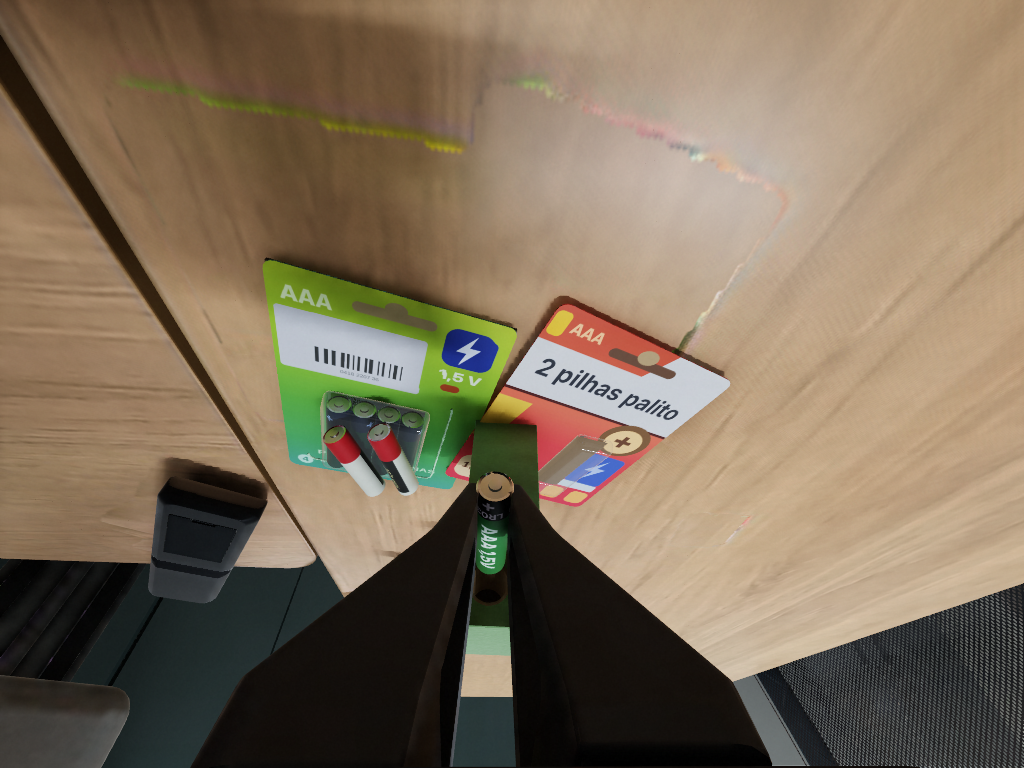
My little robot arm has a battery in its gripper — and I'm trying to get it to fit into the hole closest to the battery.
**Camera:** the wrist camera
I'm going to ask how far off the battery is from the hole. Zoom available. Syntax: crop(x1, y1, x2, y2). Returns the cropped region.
crop(380, 500, 540, 660)
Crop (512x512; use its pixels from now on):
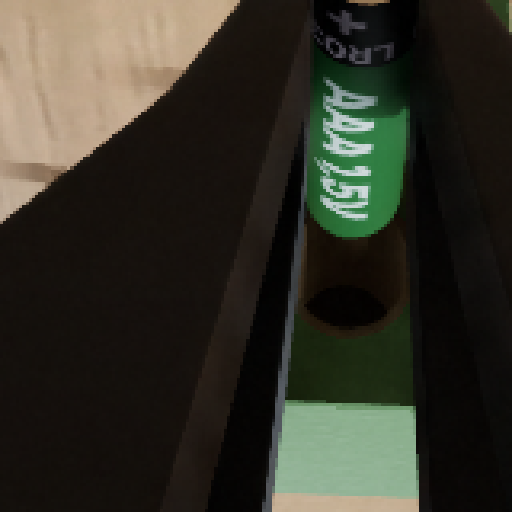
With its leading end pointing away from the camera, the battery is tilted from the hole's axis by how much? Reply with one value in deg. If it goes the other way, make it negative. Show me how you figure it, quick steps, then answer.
If it were straight, the battery would be seen about 21° from end-on
It's seen about 25° from end-on
Its rear end leans 25 - 21 = 4° farther from the camera, so its leading end points closer to the camera
Final answer: -4
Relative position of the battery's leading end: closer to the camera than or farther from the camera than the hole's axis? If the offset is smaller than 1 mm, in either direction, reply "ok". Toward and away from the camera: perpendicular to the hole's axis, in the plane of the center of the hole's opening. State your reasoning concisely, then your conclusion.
Leading end at (353, 191), hole at (350, 263)
Gap along the axis ≈ 2.5 mm
Pushed straight in, it lands at (352, 200)
Its miss has a component of 62.9 px farther from the camera
Scale that way ≈ 9.8 px/mm
Offset = 62.9 / 9.8 = 6.4 mm
Final answer: farther
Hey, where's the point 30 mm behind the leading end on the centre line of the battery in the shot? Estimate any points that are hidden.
(362, 40)
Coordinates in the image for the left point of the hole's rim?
(291, 258)
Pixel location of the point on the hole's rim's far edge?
(355, 202)
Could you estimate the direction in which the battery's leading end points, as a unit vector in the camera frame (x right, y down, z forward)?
[-0.07, 0.76, 0.65]
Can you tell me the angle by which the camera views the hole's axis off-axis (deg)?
18°
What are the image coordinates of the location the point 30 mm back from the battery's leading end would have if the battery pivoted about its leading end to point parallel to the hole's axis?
(364, 61)
